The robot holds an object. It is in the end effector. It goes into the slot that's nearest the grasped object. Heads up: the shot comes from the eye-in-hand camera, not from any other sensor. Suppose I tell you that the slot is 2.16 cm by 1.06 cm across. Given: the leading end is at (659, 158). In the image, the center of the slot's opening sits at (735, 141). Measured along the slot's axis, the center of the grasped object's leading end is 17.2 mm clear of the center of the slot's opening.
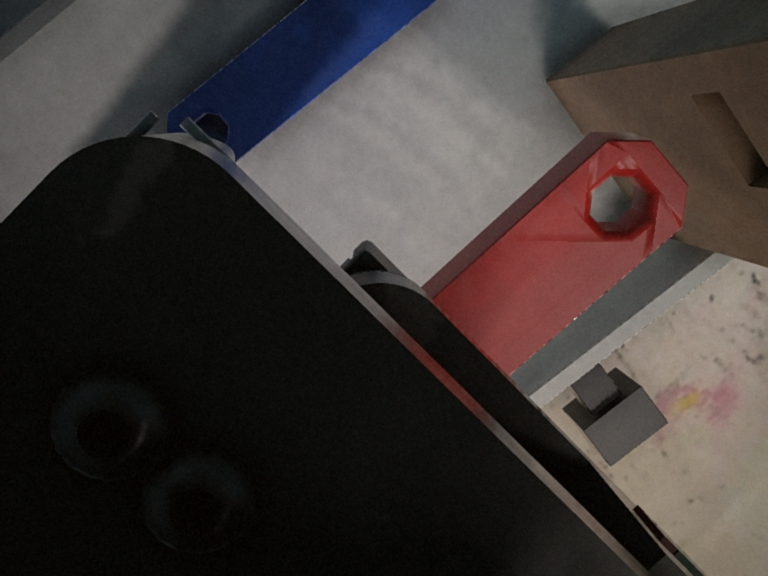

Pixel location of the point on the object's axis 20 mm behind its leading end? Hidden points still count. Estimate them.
(566, 240)
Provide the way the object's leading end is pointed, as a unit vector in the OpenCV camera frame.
[0.72, -0.67, -0.19]
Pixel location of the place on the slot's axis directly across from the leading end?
(659, 200)
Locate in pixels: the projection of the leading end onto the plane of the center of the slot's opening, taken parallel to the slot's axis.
(743, 92)
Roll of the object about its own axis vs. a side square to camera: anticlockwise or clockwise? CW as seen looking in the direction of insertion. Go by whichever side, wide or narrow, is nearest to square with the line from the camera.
Clockwise
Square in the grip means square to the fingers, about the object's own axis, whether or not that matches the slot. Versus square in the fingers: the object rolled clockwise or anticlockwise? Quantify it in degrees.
3.3 deg clockwise
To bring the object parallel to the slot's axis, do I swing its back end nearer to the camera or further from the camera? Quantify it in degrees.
9.0 deg nearer
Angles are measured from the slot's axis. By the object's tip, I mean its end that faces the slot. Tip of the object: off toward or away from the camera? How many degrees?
Toward, 9.0°
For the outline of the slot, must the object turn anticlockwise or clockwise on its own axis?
Anticlockwise
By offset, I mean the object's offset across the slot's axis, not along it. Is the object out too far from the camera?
No
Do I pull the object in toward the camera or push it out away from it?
Push it out away from the camera, 15.3 mm.
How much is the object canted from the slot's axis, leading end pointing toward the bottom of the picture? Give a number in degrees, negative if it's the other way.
-3.3
